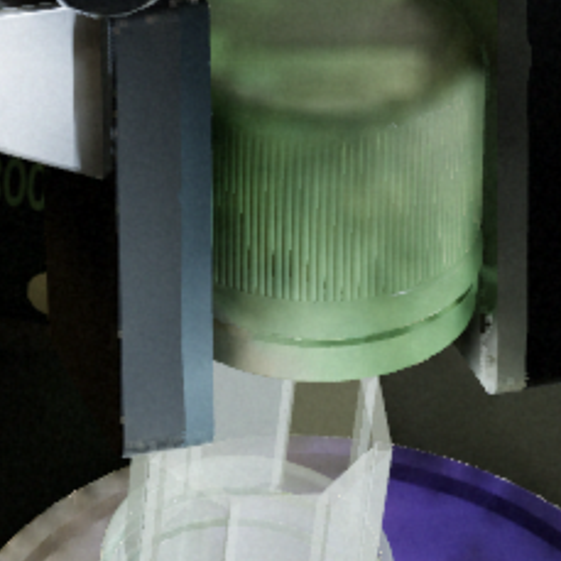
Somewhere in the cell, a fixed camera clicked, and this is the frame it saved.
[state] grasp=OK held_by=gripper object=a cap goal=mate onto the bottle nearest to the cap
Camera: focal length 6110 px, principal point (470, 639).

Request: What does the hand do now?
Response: Swing the cap's top 5 deg right and 14 deg towards the camera, pivoting on its leading end. Move the cap 3 mm left. Then push it straight on.
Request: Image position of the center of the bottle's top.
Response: (264, 417)
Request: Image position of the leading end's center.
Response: (315, 295)
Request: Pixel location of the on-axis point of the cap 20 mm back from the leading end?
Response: (319, 72)
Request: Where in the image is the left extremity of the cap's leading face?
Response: (155, 287)
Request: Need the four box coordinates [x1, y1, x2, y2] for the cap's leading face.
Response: [155, 210, 476, 383]
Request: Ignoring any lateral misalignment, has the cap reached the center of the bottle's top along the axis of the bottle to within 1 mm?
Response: No
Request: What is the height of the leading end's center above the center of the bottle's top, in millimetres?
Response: 13 mm
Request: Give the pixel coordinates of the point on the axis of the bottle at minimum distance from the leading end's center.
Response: (278, 305)
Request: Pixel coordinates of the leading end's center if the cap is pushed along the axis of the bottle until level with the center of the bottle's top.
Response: (302, 407)
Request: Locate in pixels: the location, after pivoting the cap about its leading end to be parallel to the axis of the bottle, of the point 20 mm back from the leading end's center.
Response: (338, 112)
